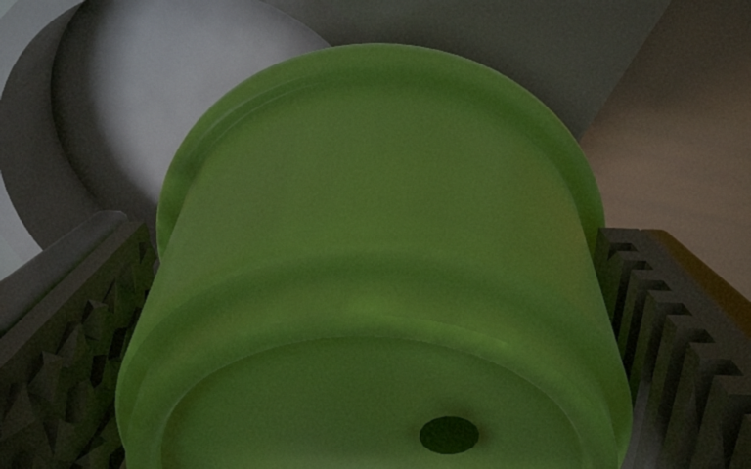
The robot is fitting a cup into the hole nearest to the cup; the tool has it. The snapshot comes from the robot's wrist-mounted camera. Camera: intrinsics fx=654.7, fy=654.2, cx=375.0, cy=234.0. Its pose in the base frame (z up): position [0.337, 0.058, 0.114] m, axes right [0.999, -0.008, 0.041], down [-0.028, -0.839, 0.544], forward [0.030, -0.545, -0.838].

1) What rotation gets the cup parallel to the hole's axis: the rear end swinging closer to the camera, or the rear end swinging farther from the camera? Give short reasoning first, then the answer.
Leading end at (379, 253)
20 mm back along its center line: (374, 384)
If it were straight, that would be at (389, 378)
The difference has a component of 8.0 px farther from the camera
At about 8.1 px/mm, that's 8.0 / 8.1 = 1.0 mm
Its rear end leans asin(1.0 / 20) = 3° that way, so its leading end points closer to the camera
So: closer
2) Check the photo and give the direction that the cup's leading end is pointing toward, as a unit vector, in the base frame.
[0.07, 0.04, -1.00]
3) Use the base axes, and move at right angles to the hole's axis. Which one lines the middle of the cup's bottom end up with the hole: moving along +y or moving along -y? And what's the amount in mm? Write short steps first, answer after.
Move right ≈ -23.3 mm, along [0.98, -0.21, 0.00]
Move farther from the camera ≈ 4.7 mm, along [-0.21, -0.98, 0.00]
y: -23.3 × -0.21 + 4.7 × -0.98 = 0.3 mm
So: +y, 0.3 mm
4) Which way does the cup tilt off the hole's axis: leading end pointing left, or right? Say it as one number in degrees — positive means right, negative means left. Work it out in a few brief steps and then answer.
Leading end at (379, 253)
20 mm back along its center line: (374, 384)
If it were straight, that would be at (389, 378)
The difference has a component of 13.3 px left
At about 10.83 px/mm, that's 13.3 / 10.83 = 1.2 mm
Its rear end leans asin(1.2 / 20) = 3° that way, so its leading end points right
So: 3
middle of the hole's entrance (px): (201, 183)
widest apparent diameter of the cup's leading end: 438 px
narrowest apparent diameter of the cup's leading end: 357 px
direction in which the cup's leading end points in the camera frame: [0.03, -0.57, 0.82]
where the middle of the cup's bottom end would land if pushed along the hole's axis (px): (373, 180)
